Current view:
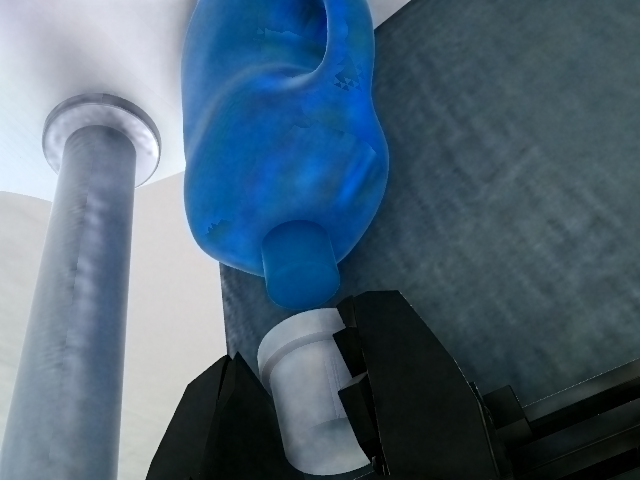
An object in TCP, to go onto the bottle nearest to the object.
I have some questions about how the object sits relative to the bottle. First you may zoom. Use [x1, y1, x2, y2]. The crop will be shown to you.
[190, 180, 490, 480]
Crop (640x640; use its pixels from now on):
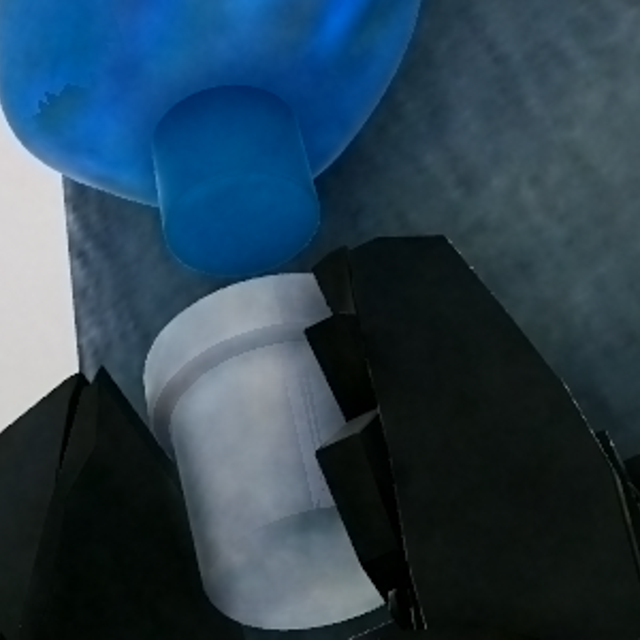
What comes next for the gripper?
Shift the object 10 mm to the near side. Then push it straight on.
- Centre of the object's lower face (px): x=272, y=357
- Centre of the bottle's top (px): x=243, y=227
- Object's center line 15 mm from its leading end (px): x=301, y=489
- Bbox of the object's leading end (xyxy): [143, 270, 397, 434]
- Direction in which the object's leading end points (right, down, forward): [-0.18, -0.67, 0.72]
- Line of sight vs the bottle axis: 49 degrees
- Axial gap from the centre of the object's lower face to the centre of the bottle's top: 8 mm
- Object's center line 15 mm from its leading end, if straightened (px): x=299, y=491
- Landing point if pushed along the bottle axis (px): x=258, y=291
